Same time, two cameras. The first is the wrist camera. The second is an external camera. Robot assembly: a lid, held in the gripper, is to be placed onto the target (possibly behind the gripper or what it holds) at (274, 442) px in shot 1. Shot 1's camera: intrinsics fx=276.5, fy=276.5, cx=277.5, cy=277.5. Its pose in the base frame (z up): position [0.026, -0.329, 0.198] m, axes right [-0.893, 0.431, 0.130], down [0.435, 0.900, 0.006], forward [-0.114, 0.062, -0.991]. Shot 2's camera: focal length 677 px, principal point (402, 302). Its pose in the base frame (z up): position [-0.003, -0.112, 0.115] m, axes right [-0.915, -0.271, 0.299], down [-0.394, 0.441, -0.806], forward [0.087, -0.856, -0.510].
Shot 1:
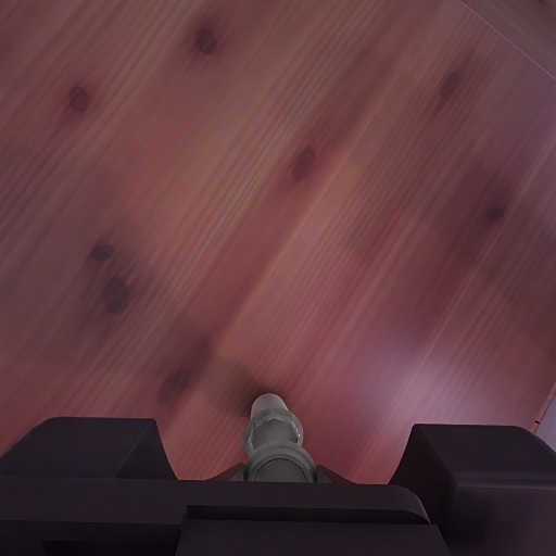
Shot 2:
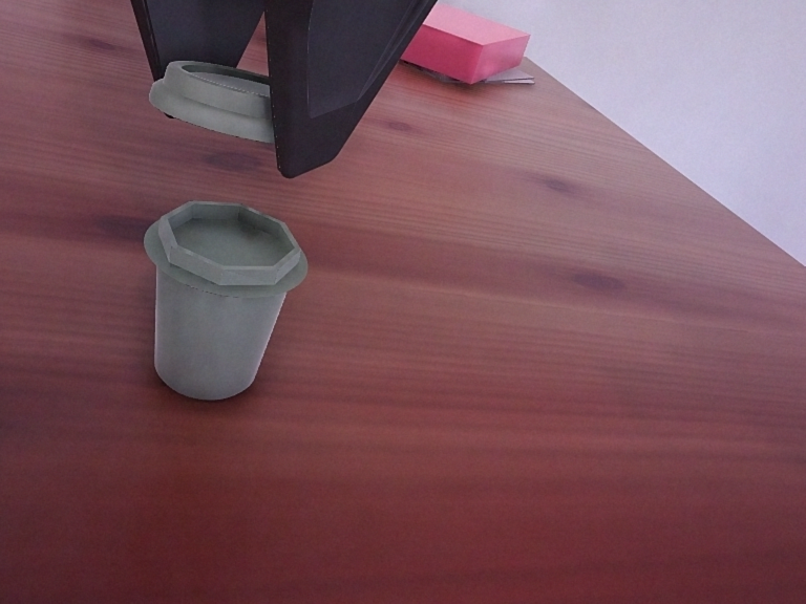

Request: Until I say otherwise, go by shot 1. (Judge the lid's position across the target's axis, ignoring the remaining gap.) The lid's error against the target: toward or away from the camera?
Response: Away
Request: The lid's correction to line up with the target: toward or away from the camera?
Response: Toward
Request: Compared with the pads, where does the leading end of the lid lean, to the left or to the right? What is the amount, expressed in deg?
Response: Unclear from this view: probably between 41.0° left and 9.0° right. I'd look again from closer, or from another side.
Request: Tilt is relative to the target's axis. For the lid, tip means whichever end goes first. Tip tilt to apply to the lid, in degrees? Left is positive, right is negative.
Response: +6.8°
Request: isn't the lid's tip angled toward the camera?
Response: no
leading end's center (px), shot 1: (280, 478)
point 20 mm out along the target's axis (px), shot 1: (279, 465)
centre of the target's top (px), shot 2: (232, 233)
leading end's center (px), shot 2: (245, 119)
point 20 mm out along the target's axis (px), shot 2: (249, 149)
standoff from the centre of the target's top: 26.4 mm
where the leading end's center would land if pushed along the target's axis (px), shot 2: (223, 234)
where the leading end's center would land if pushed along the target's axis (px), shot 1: (273, 445)
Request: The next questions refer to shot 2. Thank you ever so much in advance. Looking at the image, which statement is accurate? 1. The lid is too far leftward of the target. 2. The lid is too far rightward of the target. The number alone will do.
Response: 1
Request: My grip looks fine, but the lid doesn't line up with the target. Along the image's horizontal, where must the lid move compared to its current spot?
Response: To the right of it.
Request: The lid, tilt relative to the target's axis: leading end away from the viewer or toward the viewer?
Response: toward
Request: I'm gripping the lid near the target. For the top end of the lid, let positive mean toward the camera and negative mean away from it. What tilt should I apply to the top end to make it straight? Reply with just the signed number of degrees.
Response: 9.4
